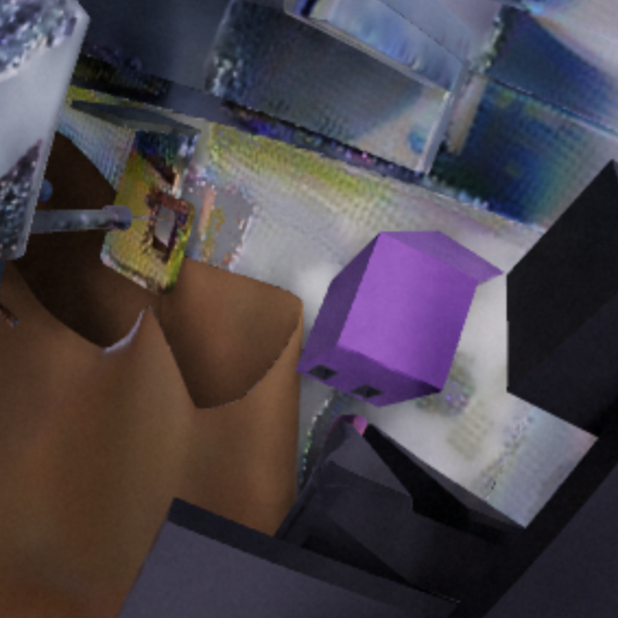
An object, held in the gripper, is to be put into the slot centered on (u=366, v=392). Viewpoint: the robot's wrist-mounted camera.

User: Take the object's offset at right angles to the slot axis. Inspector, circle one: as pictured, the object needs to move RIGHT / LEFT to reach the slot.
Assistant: Right
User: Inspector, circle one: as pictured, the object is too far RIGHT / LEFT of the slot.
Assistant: Left
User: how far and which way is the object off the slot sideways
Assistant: 2 mm left
